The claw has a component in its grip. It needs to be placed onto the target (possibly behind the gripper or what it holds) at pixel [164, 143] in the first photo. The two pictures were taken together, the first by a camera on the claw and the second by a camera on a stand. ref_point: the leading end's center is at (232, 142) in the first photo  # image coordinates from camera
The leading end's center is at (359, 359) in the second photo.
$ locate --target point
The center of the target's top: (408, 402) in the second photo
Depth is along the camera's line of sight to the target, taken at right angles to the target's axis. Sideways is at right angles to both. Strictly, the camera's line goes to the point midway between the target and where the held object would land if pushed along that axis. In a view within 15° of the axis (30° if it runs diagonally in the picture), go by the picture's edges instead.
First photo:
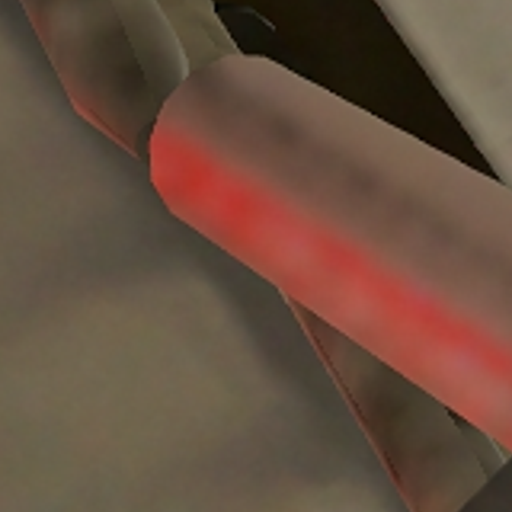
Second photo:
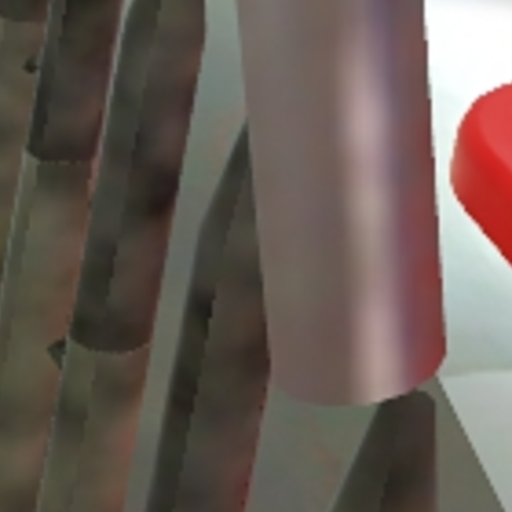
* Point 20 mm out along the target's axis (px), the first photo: (242, 284)
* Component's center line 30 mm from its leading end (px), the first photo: (478, 294)
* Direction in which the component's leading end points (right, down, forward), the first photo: [-0.56, -0.24, 0.80]
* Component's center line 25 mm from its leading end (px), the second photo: (334, 41)
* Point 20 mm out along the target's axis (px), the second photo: (463, 152)
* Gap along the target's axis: 2.8 mm
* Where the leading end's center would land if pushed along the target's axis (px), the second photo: (352, 393)
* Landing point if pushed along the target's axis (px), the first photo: (222, 125)
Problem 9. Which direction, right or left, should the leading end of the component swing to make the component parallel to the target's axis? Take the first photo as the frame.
Right
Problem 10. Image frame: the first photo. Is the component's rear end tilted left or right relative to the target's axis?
Right
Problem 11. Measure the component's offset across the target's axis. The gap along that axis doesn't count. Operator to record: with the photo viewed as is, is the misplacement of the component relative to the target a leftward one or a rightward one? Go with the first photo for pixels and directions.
Rightward
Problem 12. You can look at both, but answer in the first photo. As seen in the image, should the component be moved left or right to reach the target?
Left
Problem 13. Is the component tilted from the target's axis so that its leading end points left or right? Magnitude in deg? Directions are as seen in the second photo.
Right, 14°
